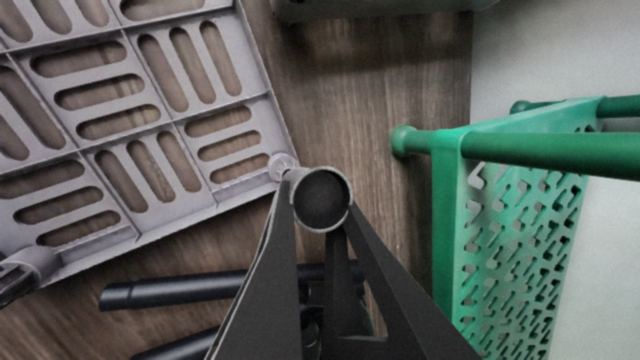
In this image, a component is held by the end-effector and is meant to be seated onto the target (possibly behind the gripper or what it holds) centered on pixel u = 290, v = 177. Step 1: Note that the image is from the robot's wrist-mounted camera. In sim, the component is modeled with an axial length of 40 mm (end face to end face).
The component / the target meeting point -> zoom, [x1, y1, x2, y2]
[250, 150, 350, 250]
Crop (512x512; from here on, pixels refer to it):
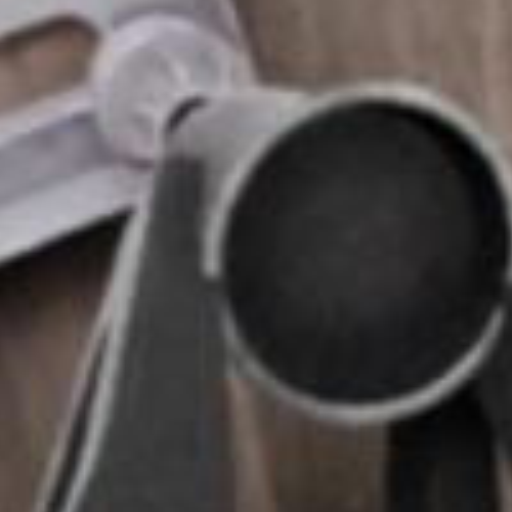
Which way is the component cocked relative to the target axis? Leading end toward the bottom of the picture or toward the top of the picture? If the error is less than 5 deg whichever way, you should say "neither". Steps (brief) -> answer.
Leading end at (250, 186)
30 mm back along its center line: (335, 234)
If it were straight, that would be at (327, 274)
The difference has a component of 37.9 px toward the top of the picture
At about 10.74 px/mm, that's 37.9 / 10.74 = 3.5 mm
Its back end leans asin(3.5 / 30) = 7° that way, so its leading end points toward the bottom of the picture
=> down
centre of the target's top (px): (207, 139)
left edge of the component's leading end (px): (151, 196)
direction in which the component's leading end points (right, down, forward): [-0.34, -0.11, 0.93]
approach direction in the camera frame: [-0.32, -0.23, 0.92]
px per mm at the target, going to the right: 7.4
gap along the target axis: 24.7 mm
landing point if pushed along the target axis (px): (209, 139)
